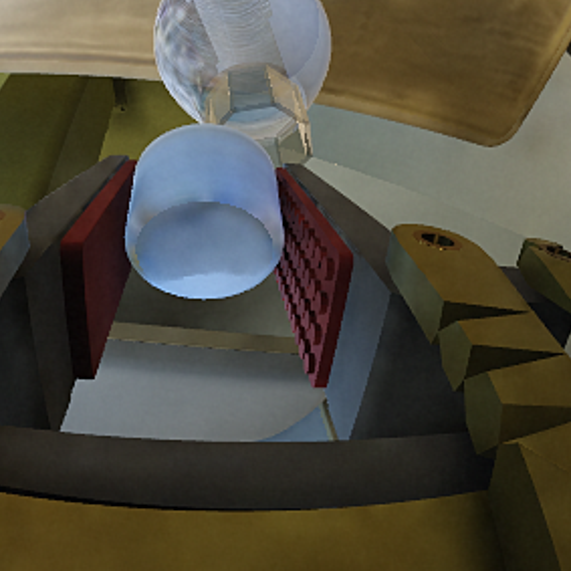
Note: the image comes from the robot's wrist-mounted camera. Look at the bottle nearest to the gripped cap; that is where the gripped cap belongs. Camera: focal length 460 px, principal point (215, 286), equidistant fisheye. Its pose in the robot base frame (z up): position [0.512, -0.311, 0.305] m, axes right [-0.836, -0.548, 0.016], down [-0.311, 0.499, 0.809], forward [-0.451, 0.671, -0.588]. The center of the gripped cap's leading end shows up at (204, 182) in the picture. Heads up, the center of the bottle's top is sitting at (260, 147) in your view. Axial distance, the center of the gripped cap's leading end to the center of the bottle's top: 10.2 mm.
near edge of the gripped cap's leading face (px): (197, 121)

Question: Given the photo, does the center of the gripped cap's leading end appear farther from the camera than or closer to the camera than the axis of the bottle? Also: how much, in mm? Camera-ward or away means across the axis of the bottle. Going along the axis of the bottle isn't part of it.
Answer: 1.0 mm farther

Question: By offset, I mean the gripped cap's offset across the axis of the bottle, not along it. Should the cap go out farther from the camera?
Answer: No

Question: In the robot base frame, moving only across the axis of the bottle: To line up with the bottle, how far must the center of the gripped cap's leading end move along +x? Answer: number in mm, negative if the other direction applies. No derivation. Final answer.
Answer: -10.0

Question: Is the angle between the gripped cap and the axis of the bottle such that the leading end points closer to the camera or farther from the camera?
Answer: farther

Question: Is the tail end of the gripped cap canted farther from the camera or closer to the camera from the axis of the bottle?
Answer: closer

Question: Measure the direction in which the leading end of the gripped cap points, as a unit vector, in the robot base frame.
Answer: [-0.04, 0.05, -1.00]
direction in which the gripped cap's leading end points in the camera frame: [-0.01, -0.77, 0.64]
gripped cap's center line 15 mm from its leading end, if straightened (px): (204, 230)
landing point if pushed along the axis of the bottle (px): (204, 154)

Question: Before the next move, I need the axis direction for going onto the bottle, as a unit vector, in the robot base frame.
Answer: [0.00, 0.00, -1.00]
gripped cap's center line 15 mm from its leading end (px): (204, 227)
